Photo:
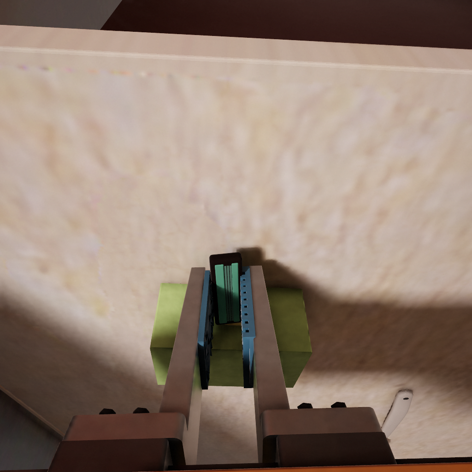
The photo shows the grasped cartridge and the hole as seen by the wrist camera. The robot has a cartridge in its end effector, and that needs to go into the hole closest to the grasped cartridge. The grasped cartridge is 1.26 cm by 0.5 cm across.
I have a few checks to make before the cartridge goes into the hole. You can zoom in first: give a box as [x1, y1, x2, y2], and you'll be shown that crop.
[170, 240, 290, 360]
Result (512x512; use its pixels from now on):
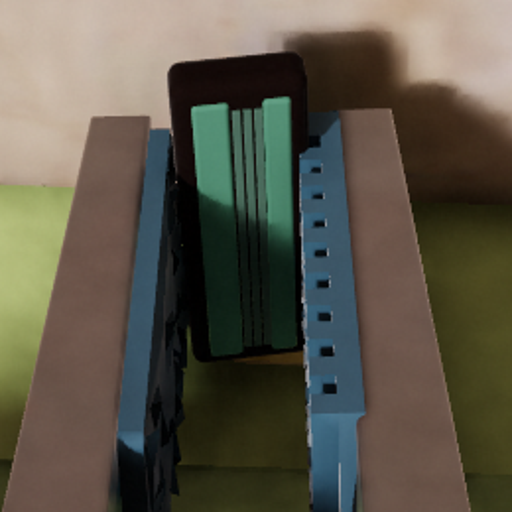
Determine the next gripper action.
Swing the cartridge's rear end 7° right and 7° toward the camera, pivoting on its leading end. Roll it 6° clockwise, as seen from its rear end. Shift the cartridge 3.4 mm right and 3.4 mm away from the camera. Then slide it straight in.
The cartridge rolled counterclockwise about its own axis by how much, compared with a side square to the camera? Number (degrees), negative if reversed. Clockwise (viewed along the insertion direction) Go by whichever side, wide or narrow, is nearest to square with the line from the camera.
4
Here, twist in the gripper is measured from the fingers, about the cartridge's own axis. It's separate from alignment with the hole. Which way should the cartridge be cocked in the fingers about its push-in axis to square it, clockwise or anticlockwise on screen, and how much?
clockwise, 6°
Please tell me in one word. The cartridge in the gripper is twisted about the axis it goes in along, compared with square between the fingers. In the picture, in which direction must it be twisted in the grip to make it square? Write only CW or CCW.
CW
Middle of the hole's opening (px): (283, 337)
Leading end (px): (251, 344)
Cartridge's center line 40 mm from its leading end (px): (236, 67)
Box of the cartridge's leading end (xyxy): [190, 320, 312, 368]
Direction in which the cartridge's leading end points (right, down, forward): [0.02, 0.77, 0.64]
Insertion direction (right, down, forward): [-0.08, 0.67, 0.73]
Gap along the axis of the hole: 3.4 mm
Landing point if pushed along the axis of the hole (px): (248, 360)
